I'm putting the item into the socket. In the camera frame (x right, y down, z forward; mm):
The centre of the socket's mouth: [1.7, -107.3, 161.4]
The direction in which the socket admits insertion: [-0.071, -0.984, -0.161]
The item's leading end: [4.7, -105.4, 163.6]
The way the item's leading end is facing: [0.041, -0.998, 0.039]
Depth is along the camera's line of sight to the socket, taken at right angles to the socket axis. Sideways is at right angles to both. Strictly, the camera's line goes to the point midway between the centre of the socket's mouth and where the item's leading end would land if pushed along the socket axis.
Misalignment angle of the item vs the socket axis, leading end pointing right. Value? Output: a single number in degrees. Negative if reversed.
6

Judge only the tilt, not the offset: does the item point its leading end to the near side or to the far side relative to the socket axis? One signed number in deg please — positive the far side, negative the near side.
12

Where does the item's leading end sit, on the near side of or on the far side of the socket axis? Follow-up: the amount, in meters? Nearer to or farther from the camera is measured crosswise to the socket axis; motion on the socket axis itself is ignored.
Far side, 0.0019 m

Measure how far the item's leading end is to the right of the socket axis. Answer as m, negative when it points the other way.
0.0027
